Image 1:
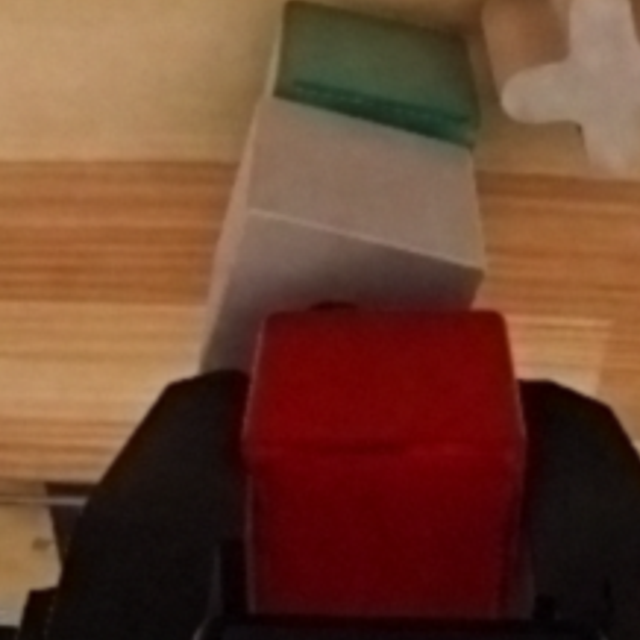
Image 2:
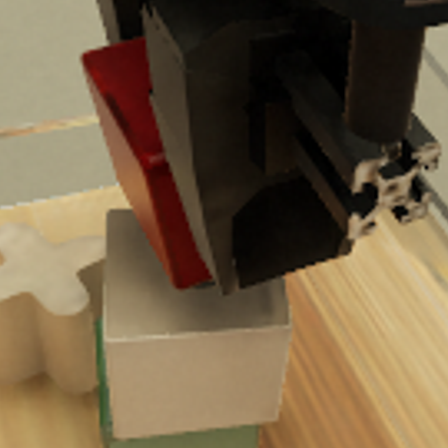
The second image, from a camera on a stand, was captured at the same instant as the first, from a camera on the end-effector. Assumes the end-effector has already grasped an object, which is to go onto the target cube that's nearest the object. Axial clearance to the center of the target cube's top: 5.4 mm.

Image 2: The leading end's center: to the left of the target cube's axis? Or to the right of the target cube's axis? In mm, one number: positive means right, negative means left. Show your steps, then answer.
Leading end at (230, 207), target cube at (196, 264)
Gap along the axis ≈ 5.4 mm
Pushed straight on, it lands at (229, 229)
Its miss has a component of 31.9 px right
Scale that way ≈ 5.89 px/mm
Offset = 31.9 / 5.89 = 5.4 mm
Final answer: +5.4
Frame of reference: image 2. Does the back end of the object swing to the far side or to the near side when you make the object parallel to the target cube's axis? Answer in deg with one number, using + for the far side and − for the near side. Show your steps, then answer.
If it were straight, the object would be seen about 48° from end-on
It's seen about 44° from end-on
Its back end leans 48 - 44 = 4° to the near side, so its leading end points to the far side
Final answer: +4
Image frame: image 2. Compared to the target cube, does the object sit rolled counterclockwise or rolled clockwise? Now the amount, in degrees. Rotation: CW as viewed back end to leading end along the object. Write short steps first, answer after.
Across its leading end, its midline runs from (145, 238) to (307, 179)
Matched to the target cube, that would run from (140, 219) to (315, 196)
So it's rolled about 17° counterclockwise
Final answer: counterclockwise, 17 deg
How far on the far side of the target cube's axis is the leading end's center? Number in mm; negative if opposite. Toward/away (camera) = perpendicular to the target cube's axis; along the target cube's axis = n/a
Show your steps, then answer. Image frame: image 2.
Image 2: leading end at (230, 207), target cube at (196, 264)
Image 1: leading end at (383, 410), target cube at (336, 331)
Let g be the gap along the axis, d the offset away from image 2's camera, and s the offset to the right in image 2
s ≈ 5.4 mm
In image 2 it looks 10.0 mm out along the axis: 0.69 g + 0.72 d - 0.02 s = 10.0
In image 1 it looks 6.2 mm across the axis (right is positive): 0.93 d - 0.36 s = 6.2
Solving: g = 5.5 mm, d = 8.8 mm
Final answer: +8.8
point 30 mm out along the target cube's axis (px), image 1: (332, 507)
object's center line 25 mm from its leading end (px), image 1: (384, 535)
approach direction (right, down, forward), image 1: [0.06, -0.70, 0.71]
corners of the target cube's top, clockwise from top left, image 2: (104, 206), (271, 202), (295, 326), (102, 341)
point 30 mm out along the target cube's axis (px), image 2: (197, 122)
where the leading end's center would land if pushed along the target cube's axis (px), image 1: (383, 381)
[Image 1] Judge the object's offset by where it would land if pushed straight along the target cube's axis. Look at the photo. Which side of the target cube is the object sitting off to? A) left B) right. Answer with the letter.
B
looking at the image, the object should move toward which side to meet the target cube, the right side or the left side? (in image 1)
the left side
